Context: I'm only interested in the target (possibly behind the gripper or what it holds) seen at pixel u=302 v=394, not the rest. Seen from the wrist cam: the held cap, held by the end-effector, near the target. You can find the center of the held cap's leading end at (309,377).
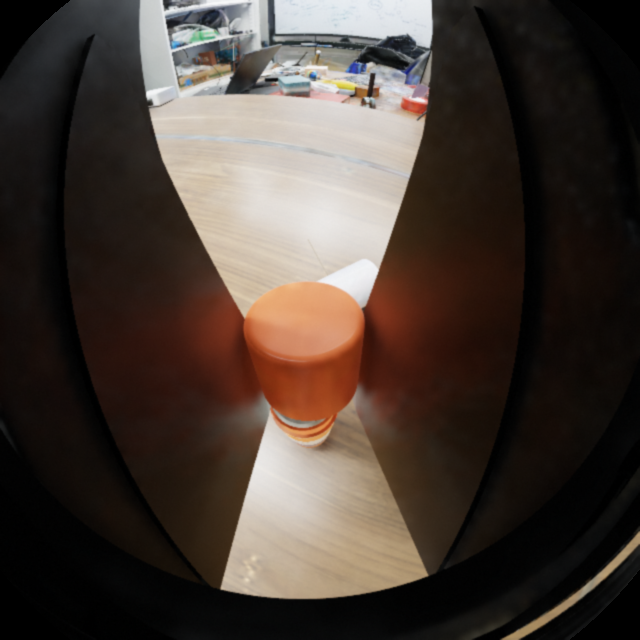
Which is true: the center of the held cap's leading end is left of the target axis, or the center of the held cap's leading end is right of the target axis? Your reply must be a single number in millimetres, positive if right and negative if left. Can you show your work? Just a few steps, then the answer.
Bottom at (309,377), target at (302,394)
Gap along the axis ≈ 17.8 mm
Pushed straight on, it lands at (310,393)
Its miss has a component of 8.2 px right
Scale that way ≈ 2.93 px/mm
Offset = 8.2 / 2.93 = 2.8 mm
=> 2.8
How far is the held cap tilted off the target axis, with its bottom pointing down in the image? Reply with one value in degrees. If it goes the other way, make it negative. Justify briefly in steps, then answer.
Bottom at (309,377)
20 mm back along its center line: (304,328)
If it were straight, that would be at (307,350)
The difference has a component of 24.1 px up in the image
At about 4.08 px/mm, that's 24.1 / 4.08 = 5.9 mm
Its rear end leans asin(5.9 / 20) = 17° that way, so its bottom points down in the image
=> 17
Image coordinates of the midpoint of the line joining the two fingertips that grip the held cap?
(306,375)
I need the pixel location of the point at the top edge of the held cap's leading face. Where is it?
(310,341)
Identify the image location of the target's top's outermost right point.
(335,394)
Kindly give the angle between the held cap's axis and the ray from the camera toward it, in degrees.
35°
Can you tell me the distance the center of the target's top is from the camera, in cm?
9.6 cm
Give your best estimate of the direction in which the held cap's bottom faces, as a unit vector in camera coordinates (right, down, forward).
[0.03, 0.72, 0.69]
